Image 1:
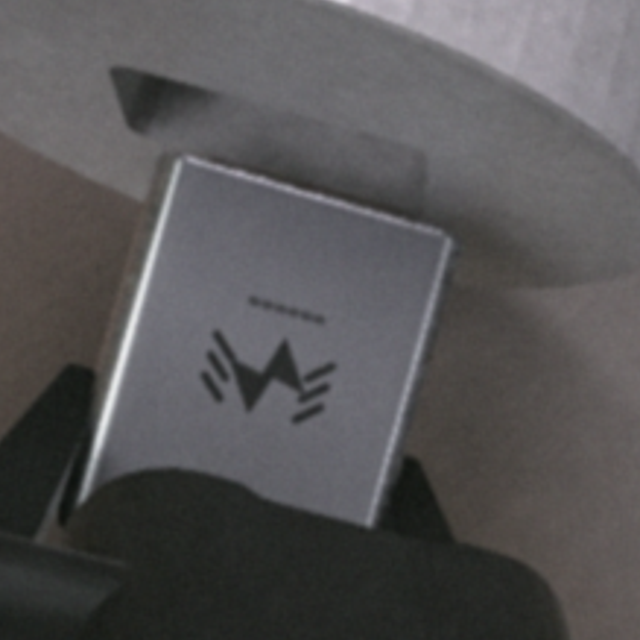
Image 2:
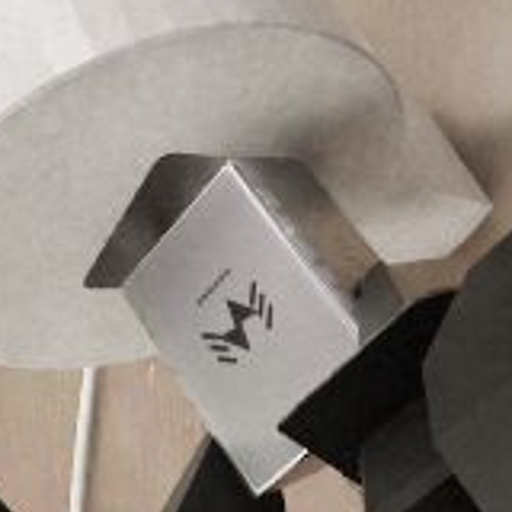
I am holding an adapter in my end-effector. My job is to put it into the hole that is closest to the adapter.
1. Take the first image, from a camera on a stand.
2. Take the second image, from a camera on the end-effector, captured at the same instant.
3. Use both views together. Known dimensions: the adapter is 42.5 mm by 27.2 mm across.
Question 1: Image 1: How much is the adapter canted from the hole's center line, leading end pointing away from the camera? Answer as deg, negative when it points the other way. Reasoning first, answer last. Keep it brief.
If it were straight, the adapter would be seen about 74° from end-on
It's seen about 88° from end-on
Its tail end leans 88 - 74 = 14° farther from the camera, so its leading end points closer to the camera
Final answer: -14
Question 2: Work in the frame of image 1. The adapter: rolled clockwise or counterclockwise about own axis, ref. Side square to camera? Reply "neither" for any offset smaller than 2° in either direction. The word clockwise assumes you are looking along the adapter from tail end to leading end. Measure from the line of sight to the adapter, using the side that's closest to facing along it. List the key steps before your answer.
Across its leading end, its midline runs from (160, 150) to (453, 237)
Square to the camera, that would run from (161, 151) to (455, 237)
So it's rolled about 6° clockwise
Final answer: Clockwise
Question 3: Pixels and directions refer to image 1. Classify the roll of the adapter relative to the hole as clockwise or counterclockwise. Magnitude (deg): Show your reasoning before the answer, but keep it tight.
Across its leading end, its midline runs from (160, 150) to (453, 237)
Matched to the hole, that would run from (162, 152) to (455, 236)
So it's rolled about 12° clockwise
Final answer: Clockwise, 12°
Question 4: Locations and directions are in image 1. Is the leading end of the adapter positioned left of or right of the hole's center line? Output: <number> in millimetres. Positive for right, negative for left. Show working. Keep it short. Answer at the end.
Leading end at (308, 194), hole at (271, 141)
Gap along the axis ≈ 4.9 mm
Pushed straight in, it lands at (318, 162)
Its miss has a component of 51.4 px right
Scale that way ≈ 7.23 px/mm
Offset = 51.4 / 7.23 = 7.1 mm
Final answer: 7.1
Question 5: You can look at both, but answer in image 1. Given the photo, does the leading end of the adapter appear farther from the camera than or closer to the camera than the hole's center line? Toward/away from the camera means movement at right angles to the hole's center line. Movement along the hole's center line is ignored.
Farther
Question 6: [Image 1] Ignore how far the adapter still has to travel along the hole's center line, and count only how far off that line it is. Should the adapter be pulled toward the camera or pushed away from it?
pulled
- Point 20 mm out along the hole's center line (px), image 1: (229, 276)
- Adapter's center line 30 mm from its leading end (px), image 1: (249, 403)
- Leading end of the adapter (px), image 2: (210, 223)
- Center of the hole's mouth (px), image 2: (175, 226)
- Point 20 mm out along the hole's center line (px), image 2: (207, 300)
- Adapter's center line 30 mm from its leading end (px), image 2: (291, 336)
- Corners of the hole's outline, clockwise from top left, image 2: (160, 151), (276, 160), (186, 287), (77, 289)
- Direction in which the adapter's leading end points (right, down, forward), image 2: [-0.55, -0.74, 0.39]
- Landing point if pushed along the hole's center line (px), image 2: (202, 206)
